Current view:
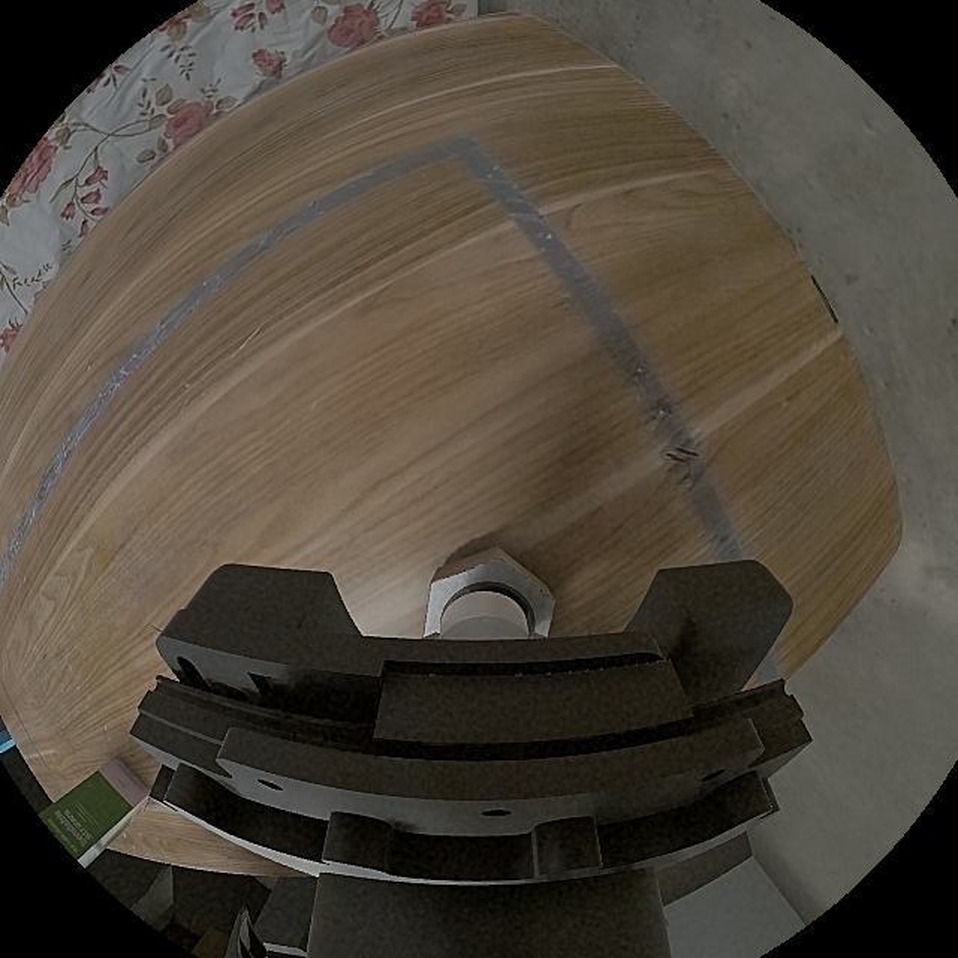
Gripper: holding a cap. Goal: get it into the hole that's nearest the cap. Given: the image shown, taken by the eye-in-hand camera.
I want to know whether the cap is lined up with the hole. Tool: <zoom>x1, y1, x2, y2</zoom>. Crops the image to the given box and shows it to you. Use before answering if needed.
<zoom>380, 500, 590, 710</zoom>
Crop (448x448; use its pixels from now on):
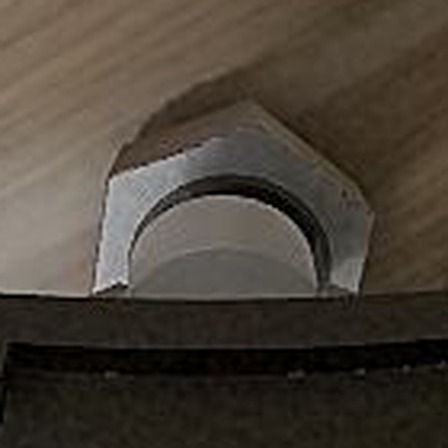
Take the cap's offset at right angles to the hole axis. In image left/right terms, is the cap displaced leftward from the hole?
Yes
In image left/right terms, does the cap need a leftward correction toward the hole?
No
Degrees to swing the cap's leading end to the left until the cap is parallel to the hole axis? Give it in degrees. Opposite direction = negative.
-0.1
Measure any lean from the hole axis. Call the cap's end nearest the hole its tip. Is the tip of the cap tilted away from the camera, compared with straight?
No
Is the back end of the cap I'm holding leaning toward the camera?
No.
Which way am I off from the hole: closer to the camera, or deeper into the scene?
Closer to the camera.
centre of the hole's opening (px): (229, 270)
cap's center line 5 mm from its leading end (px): (221, 287)
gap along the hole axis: 15.7 mm
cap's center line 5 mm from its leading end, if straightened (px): (221, 282)
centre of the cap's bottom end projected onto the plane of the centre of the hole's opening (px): (220, 247)
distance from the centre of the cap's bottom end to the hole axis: 6.1 mm
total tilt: 13.0 degrees
